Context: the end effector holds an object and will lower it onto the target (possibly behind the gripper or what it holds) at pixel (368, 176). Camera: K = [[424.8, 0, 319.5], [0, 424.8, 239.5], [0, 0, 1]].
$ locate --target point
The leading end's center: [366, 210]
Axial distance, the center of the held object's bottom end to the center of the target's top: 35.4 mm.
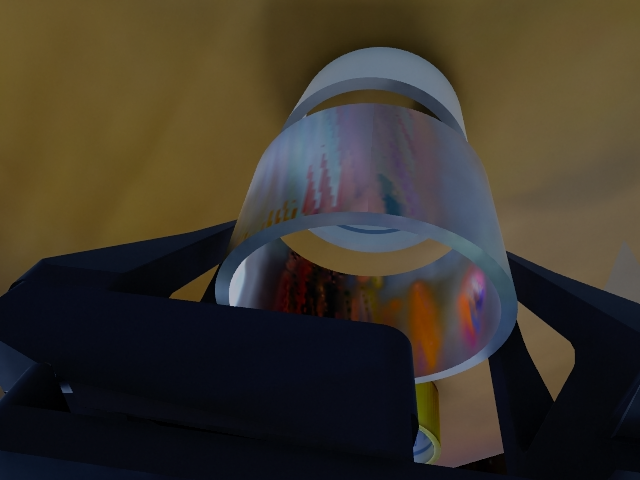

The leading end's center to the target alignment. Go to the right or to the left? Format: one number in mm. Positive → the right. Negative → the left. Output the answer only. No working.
-1.5

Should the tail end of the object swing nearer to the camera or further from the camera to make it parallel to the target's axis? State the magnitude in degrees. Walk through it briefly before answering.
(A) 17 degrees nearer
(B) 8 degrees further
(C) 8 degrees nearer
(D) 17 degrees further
If it were straight, the object would be seen about 34° from end-on
It's seen about 42° from end-on
Its tail end leans 42 - 34 = 8° further from the camera, so its leading end points nearer to the camera
Final answer: C

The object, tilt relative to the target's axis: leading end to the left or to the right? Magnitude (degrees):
left, 4 degrees

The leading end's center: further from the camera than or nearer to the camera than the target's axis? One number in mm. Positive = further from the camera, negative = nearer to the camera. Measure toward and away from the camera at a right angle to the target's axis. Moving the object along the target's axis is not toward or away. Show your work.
Leading end at [366, 210], target at [368, 176]
Gap along the axis ≈ 35.4 mm
Pushed straight on, it lands at [374, 164]
Its miss has a component of 13.2 px nearer to the camera
Scale that way ≈ 2.06 px/mm
Offset = 13.2 / 2.06 = 6.4 mm
Final answer: -6.4
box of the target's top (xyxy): [275, 77, 471, 252]
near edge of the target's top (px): [386, 77]
